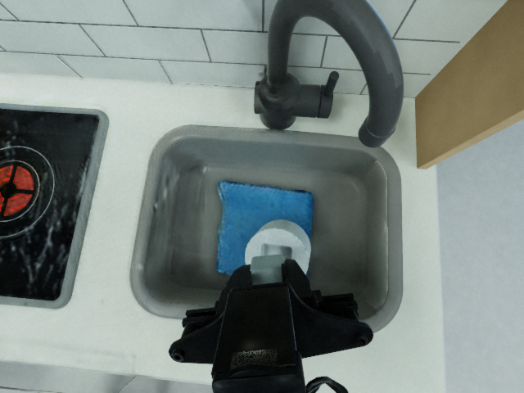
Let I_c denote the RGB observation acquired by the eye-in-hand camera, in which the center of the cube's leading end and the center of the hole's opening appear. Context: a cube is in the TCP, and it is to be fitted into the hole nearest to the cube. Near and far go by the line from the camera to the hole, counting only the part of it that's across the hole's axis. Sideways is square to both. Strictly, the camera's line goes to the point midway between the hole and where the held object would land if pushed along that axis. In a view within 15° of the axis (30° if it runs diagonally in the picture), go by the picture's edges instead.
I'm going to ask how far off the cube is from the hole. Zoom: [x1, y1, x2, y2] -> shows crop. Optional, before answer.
[220, 210, 320, 310]
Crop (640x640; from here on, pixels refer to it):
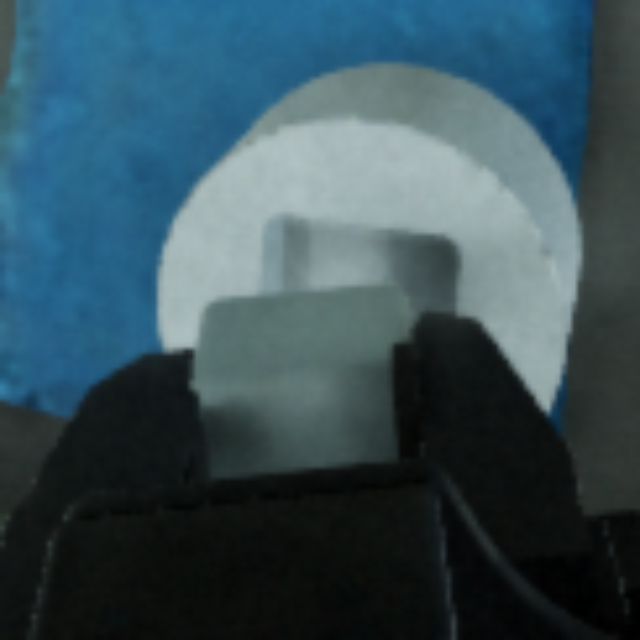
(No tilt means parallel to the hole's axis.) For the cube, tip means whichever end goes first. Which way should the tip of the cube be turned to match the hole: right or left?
Right
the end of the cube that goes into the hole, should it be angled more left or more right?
right
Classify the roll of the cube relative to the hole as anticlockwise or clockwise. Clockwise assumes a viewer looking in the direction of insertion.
anticlockwise
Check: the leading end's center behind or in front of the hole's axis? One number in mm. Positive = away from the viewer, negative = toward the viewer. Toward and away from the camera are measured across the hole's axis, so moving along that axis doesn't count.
-3.7
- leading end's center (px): (314, 380)
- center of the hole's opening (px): (355, 319)
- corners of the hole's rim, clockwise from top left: (264, 211), (461, 238), (446, 428), (252, 398)
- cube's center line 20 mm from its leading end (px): (312, 462)
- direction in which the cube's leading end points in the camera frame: [0.04, -0.18, 0.98]
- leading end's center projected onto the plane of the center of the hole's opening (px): (359, 294)
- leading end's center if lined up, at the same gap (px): (309, 409)
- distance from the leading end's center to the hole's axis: 3.8 mm
